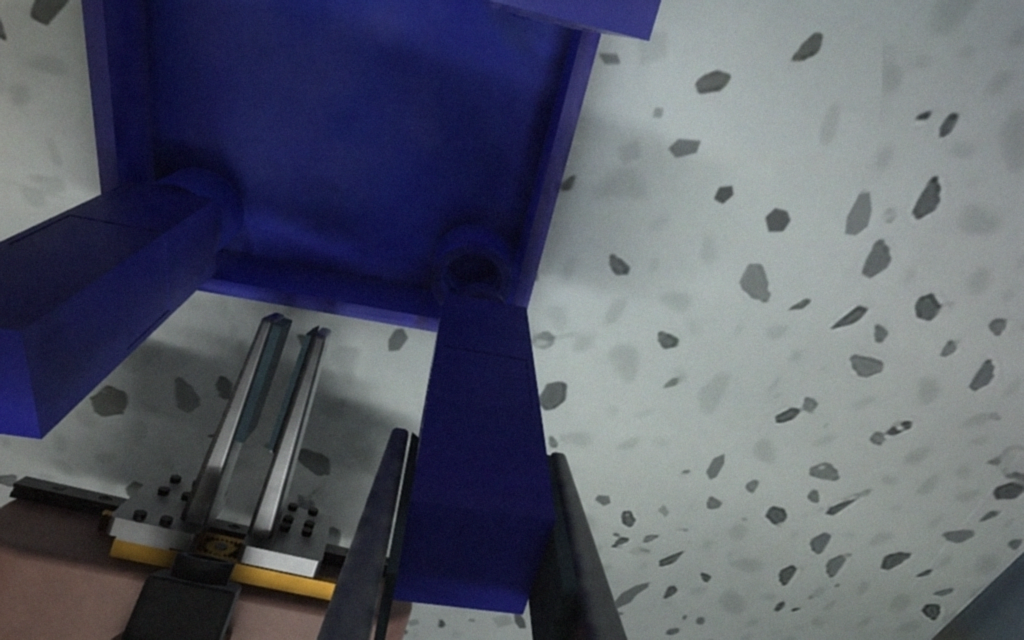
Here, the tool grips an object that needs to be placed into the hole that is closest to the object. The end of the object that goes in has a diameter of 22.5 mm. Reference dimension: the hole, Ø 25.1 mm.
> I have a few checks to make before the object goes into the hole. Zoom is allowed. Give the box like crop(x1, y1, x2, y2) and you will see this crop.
crop(310, 230, 560, 480)
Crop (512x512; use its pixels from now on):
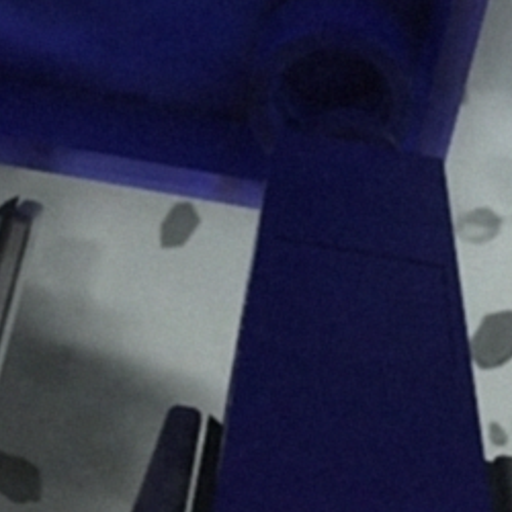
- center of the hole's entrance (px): (330, 108)
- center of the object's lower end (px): (345, 154)
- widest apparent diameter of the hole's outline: 129 px
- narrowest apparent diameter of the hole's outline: 116 px
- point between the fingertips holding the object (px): (333, 508)
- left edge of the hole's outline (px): (265, 106)
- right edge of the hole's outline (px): (394, 111)
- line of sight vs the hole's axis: 24.3 deg
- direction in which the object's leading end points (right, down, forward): [-0.04, -0.46, 0.89]
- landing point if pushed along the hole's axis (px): (345, 149)

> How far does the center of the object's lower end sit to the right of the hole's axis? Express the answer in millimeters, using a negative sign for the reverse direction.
3

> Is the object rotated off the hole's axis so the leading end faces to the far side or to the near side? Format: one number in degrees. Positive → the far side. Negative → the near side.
0.8

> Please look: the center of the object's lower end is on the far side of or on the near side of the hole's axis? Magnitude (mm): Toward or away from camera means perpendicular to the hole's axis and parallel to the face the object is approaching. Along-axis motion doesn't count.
9 mm to the far side

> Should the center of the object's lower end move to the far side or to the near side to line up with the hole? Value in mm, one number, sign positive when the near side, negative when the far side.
9
